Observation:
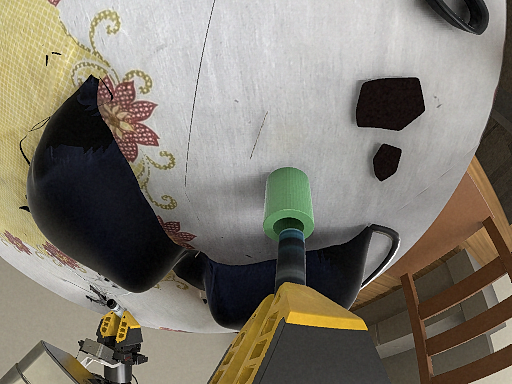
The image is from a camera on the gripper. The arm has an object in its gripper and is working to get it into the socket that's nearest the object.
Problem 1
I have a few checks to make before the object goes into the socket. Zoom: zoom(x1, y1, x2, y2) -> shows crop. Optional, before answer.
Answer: zoom(250, 190, 360, 300)
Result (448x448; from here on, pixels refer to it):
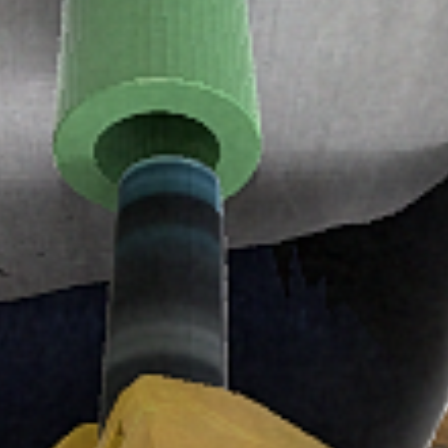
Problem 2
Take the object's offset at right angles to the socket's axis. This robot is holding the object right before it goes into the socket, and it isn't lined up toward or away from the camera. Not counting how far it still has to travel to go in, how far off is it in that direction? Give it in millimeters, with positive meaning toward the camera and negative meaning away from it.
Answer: -5.0 mm
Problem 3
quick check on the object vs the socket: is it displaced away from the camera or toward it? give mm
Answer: away from the camera, 5.0 mm
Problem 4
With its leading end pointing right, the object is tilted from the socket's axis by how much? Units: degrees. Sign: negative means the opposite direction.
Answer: +1
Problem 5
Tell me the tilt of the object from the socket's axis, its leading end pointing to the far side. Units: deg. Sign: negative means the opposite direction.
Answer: -1
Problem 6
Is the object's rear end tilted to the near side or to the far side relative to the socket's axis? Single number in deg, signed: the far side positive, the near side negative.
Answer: +1
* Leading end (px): (169, 187)
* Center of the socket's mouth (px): (157, 154)
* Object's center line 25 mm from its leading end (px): (166, 338)
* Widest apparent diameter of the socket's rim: 127 px
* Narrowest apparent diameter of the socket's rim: 82 px
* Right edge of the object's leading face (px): (220, 187)
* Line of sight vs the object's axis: 52°
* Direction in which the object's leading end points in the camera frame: [0.10, -0.67, 0.73]
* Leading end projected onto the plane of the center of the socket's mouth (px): (169, 175)
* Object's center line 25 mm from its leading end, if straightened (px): (171, 337)
